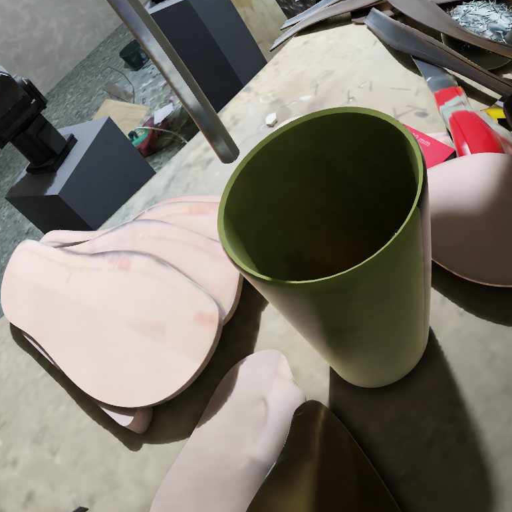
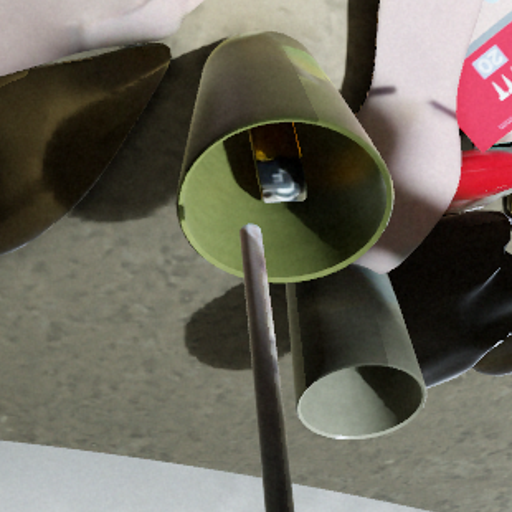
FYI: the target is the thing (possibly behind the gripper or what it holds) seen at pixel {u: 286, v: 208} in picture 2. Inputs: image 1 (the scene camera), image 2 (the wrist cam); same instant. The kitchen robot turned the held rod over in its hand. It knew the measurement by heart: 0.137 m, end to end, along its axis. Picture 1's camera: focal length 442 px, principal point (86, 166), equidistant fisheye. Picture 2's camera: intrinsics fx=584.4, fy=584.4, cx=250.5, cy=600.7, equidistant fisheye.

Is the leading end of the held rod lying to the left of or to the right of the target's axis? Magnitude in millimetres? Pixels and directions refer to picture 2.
left, 12.3 mm

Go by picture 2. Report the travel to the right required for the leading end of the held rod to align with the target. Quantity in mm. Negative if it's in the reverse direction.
12.3

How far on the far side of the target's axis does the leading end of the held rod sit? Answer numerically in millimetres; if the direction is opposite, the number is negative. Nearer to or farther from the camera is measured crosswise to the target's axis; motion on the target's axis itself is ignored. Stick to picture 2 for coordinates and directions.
-13.9

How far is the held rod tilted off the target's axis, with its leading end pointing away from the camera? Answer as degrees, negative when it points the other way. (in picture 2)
-1
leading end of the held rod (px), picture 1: (231, 157)
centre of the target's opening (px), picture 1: (315, 184)
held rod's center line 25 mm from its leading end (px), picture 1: (187, 91)
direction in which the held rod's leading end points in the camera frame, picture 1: [0.60, 0.67, 0.44]
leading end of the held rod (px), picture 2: (250, 229)
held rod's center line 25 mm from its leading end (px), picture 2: (256, 285)
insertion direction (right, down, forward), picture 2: [-0.06, -0.96, 0.28]
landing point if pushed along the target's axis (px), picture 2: (244, 180)
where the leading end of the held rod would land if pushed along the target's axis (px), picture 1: (269, 218)

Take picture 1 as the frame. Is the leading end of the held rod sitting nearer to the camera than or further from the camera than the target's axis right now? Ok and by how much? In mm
nearer, 2.8 mm

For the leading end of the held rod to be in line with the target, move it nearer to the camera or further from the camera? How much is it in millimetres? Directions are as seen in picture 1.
further, 2.8 mm
